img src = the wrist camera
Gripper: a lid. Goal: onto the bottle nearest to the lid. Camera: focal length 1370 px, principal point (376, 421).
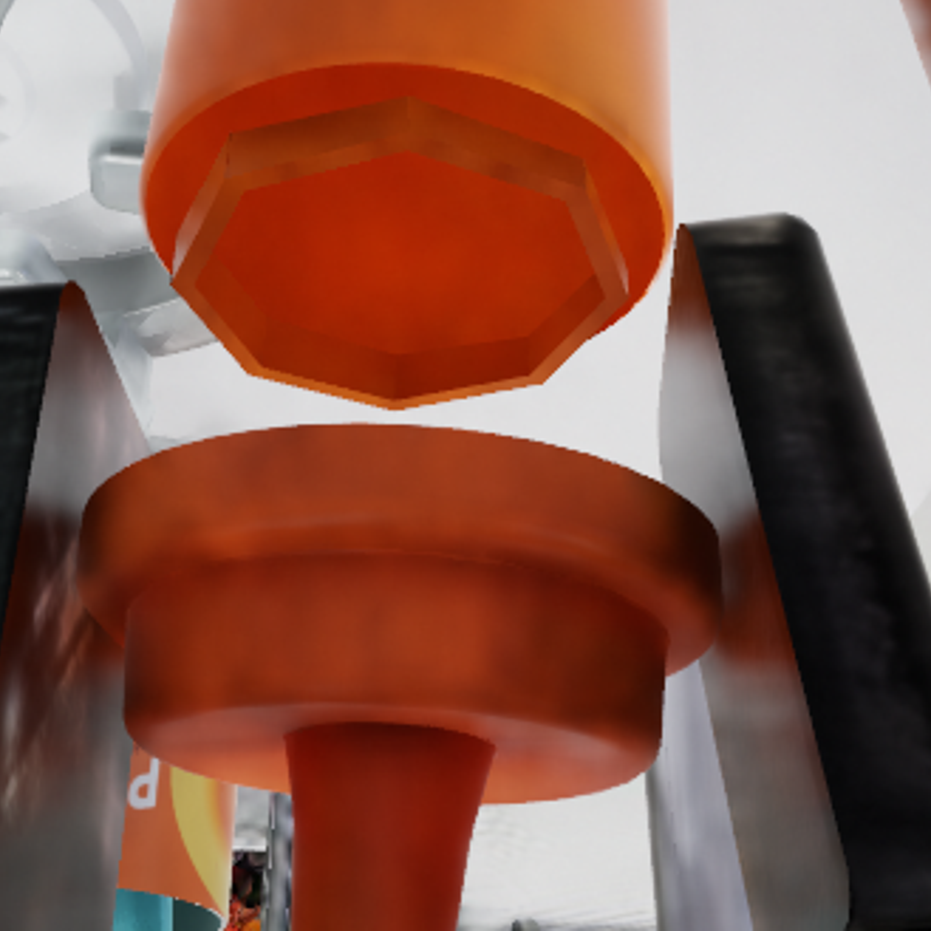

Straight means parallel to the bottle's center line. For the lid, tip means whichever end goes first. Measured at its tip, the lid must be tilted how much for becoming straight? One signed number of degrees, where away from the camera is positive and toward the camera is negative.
+5°
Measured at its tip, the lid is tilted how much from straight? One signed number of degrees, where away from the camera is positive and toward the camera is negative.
-5°
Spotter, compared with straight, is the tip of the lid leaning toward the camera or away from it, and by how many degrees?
Toward the camera, 5°
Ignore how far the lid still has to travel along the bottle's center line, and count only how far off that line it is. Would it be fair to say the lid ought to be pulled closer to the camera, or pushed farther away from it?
pushed
